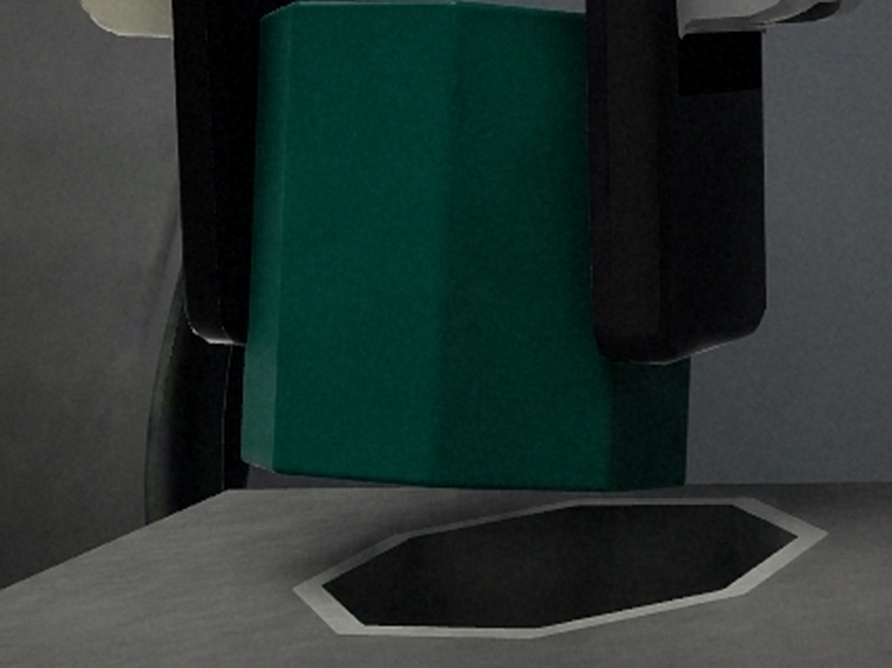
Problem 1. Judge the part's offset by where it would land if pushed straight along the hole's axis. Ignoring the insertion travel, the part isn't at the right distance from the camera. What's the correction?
Bring it closer to the camera.

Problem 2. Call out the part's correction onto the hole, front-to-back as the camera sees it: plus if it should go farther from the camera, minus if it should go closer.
-7 mm

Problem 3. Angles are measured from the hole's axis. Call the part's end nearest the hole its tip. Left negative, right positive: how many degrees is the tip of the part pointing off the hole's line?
-10°

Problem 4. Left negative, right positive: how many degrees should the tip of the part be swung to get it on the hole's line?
10°

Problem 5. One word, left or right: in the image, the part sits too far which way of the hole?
left

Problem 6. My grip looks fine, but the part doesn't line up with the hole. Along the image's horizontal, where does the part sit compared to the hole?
To the left of it.

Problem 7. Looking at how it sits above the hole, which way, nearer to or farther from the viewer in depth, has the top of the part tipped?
Away from the viewer

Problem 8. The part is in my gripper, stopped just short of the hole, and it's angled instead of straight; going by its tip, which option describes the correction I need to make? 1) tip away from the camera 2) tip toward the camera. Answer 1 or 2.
1

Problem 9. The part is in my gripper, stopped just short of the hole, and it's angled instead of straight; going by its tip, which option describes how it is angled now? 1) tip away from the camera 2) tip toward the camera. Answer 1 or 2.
2
